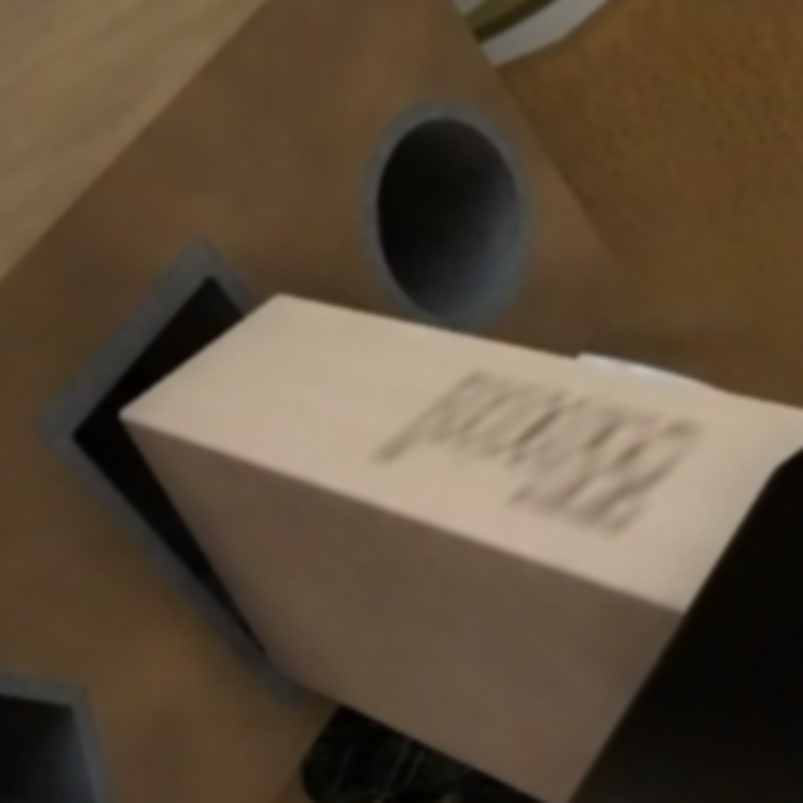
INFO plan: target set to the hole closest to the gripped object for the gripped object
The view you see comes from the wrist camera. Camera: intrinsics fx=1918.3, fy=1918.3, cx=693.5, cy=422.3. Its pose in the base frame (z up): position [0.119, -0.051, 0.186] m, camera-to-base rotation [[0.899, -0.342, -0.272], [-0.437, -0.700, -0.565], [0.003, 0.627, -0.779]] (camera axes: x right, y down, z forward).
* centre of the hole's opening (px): (248, 479)
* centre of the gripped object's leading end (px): (278, 486)
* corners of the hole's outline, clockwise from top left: (210, 273), (399, 516), (284, 677), (69, 436)
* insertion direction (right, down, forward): [-0.78, -0.01, 0.62]
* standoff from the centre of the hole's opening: 2.7 mm
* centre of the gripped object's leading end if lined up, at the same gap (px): (272, 480)
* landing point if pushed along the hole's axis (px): (253, 484)
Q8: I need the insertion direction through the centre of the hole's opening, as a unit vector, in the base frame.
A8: [-0.87, 0.00, -0.50]
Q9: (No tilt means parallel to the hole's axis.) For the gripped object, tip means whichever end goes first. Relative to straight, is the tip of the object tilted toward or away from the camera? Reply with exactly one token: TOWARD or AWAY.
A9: AWAY
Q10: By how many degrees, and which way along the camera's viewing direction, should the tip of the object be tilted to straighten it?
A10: 7° toward the camera
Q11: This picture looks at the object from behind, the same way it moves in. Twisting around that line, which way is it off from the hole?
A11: Clockwise.
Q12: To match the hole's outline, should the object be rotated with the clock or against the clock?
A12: against
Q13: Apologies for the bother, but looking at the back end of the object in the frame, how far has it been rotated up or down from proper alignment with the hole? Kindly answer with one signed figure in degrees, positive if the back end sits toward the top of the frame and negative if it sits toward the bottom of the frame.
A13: -9°
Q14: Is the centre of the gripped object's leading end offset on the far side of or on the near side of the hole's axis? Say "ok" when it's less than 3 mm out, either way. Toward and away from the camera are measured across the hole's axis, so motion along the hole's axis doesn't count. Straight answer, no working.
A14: ok
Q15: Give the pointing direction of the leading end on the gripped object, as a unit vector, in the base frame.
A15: [-0.75, 0.01, -0.66]
